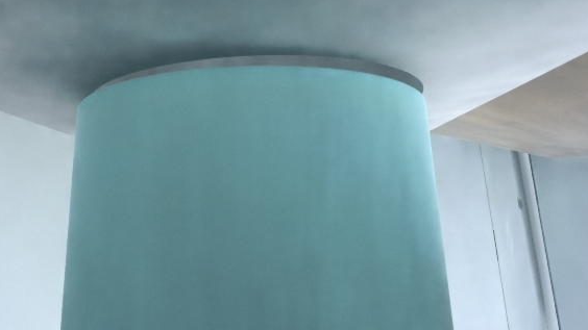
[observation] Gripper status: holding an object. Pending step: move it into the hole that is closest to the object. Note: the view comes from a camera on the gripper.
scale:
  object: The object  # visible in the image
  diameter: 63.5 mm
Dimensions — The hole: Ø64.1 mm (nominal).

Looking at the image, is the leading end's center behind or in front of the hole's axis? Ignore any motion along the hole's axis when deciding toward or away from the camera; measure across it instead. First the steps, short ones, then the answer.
Leading end at (253, 118), hole at (258, 108)
Gap along the axis ≈ 2.8 mm
Pushed straight in, it lands at (253, 104)
Its miss has a component of 3.8 px toward the viewer
Scale that way ≈ 1.12 px/mm
Offset = 3.8 / 1.12 = 3.4 mm
So: In front
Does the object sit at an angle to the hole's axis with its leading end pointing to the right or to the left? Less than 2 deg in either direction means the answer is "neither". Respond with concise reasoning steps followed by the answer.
Leading end at (253, 118)
30 mm back along its center line: (257, 282)
If it were straight, that would be at (259, 281)
The difference has a component of 2.0 px to the left
At about 5.58 px/mm, that's 2.0 / 5.58 = 0.4 mm
Its rear end leans asin(0.4 / 30) = 1° that way, so its leading end points to the right
So: neither
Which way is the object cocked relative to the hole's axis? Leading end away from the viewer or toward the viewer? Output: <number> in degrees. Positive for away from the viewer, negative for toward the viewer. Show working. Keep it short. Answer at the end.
If it were straight, the object would be seen about 79° from end-on
It's seen about 78° from end-on
Its rear end leans 79 - 78 = 1° toward the viewer, so its leading end points away from the viewer
So: 1
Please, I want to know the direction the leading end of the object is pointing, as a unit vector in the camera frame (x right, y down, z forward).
[-0.03, -0.97, 0.24]
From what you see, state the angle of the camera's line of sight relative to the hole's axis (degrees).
77 deg
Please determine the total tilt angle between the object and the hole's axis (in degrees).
1 deg
